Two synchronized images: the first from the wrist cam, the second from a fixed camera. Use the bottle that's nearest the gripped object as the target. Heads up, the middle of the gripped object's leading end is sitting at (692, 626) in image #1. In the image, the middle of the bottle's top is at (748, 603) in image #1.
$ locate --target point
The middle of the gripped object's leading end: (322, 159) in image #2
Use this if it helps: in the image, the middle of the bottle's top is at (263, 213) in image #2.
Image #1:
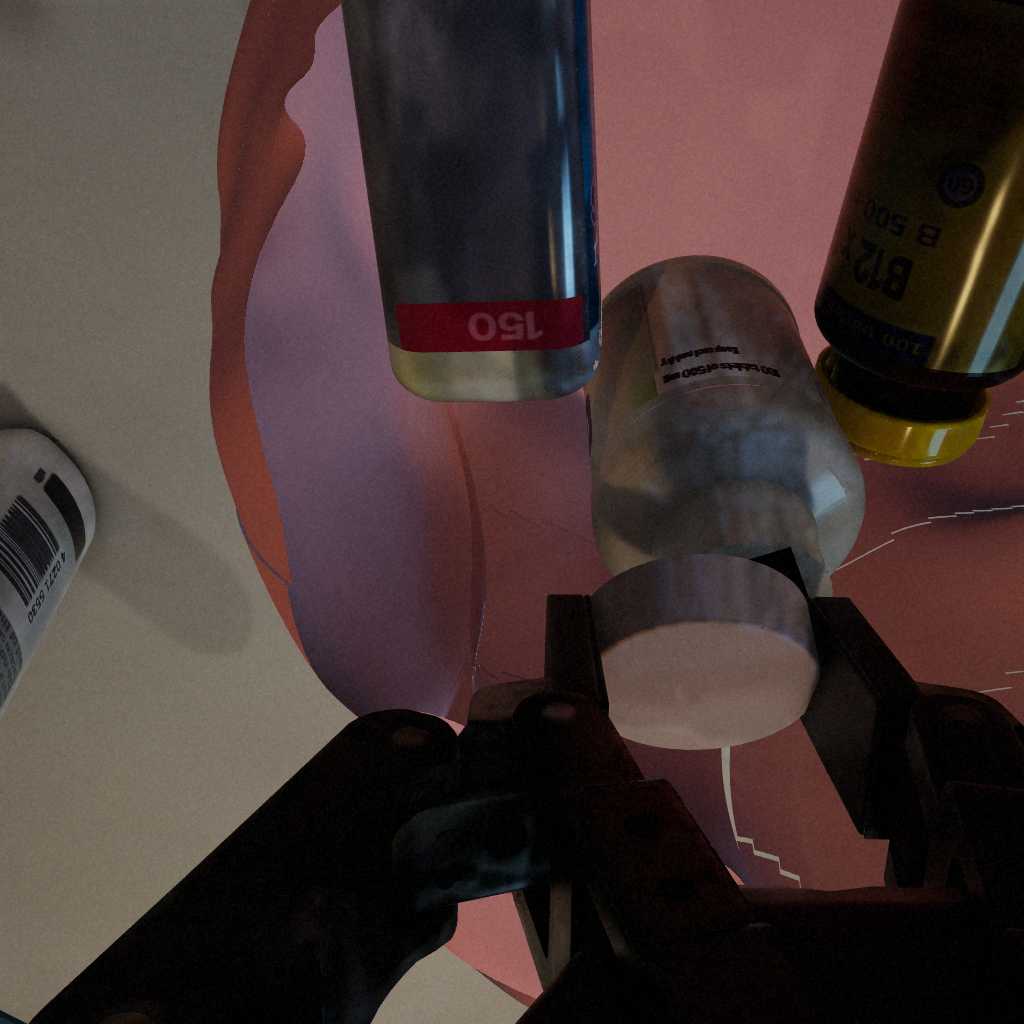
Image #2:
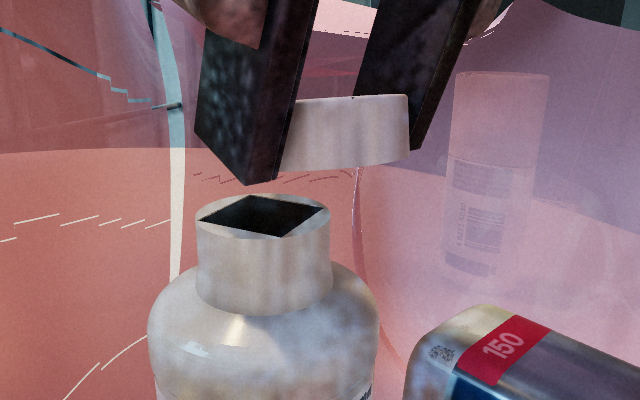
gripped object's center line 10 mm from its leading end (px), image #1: (697, 676)
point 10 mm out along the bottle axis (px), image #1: (758, 643)
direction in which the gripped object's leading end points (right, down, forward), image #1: [0.04, -0.74, 0.67]
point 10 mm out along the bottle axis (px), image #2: (262, 170)
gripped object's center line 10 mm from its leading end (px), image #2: (319, 114)
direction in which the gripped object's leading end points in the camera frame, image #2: [0.07, 0.98, 0.18]
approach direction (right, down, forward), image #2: [-0.01, 0.95, 0.31]
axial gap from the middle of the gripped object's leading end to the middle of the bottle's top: 11.8 mm
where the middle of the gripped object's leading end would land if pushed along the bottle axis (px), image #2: (322, 208)
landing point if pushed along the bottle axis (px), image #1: (684, 579)
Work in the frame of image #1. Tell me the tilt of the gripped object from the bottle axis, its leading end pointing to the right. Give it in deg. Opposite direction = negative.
4
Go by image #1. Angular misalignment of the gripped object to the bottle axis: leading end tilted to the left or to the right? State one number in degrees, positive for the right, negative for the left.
4
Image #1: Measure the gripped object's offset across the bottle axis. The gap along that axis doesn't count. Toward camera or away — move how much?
9.0 mm away from the camera.
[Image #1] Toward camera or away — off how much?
9.0 mm toward the camera.
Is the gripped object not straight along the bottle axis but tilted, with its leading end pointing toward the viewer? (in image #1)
yes
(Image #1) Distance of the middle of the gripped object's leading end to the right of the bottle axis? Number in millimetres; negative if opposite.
-10.3
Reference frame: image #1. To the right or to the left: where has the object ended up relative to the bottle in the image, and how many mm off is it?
To the left, 10.3 mm
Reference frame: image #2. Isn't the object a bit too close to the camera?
No
